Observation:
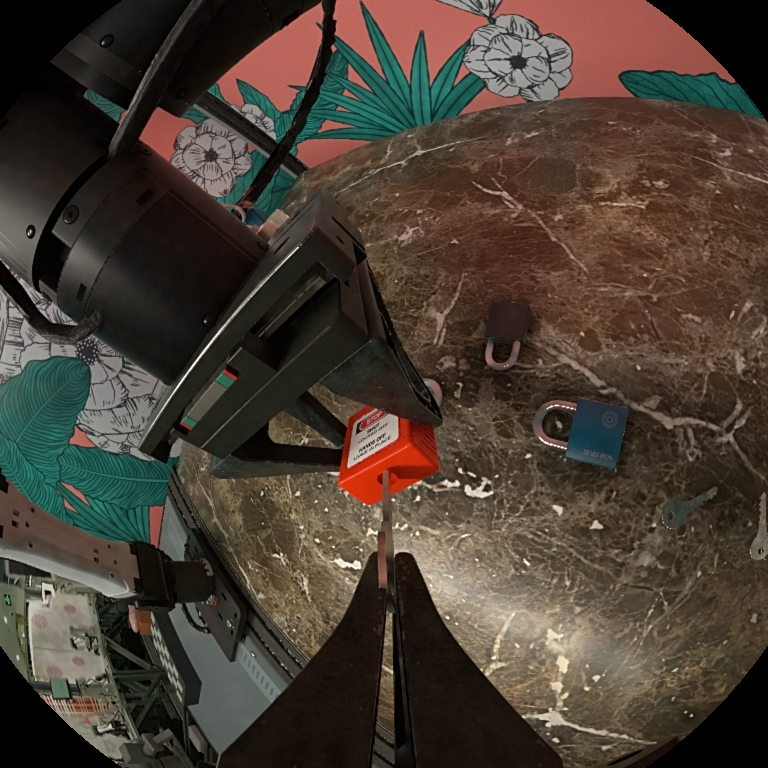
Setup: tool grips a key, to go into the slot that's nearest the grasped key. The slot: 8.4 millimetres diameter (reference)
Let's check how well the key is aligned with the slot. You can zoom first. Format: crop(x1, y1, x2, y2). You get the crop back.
crop(330, 440, 460, 570)
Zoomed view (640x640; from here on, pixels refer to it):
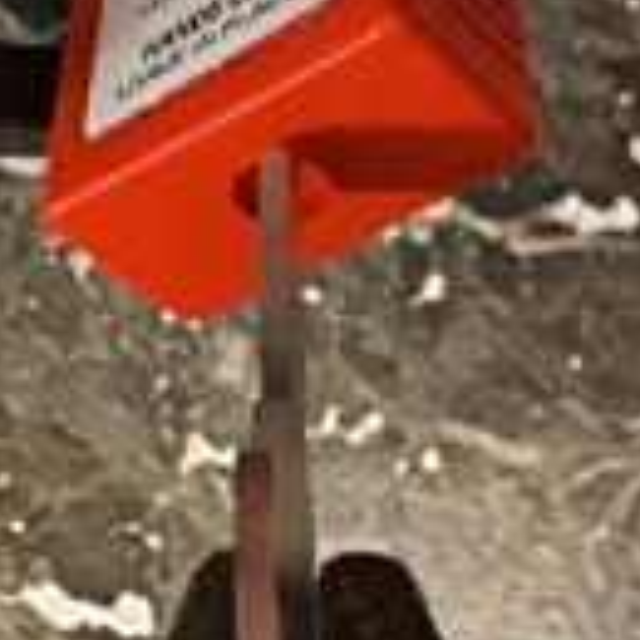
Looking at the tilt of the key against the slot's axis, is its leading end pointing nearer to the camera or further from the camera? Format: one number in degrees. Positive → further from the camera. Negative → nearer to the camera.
7
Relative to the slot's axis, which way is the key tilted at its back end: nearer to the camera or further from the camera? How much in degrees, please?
Nearer, 7 degrees
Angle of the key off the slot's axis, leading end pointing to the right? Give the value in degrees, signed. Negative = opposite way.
-1
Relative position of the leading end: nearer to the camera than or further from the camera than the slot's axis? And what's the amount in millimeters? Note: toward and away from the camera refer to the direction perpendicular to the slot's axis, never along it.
Nearer, 5 mm
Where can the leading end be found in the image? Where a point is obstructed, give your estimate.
(280, 163)
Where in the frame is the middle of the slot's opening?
(282, 192)
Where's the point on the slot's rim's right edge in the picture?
(333, 193)
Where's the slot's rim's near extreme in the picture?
(282, 158)
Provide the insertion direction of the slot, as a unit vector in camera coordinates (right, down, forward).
[0.02, -0.53, 0.85]
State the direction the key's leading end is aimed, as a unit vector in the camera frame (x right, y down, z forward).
[0.00, -0.42, 0.91]
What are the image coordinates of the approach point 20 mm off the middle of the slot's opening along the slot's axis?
(278, 395)
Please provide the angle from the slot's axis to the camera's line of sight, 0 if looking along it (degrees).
49 degrees
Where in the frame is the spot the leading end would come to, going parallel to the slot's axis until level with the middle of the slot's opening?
(280, 152)
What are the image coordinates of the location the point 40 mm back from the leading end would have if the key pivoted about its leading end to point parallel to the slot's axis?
(271, 625)
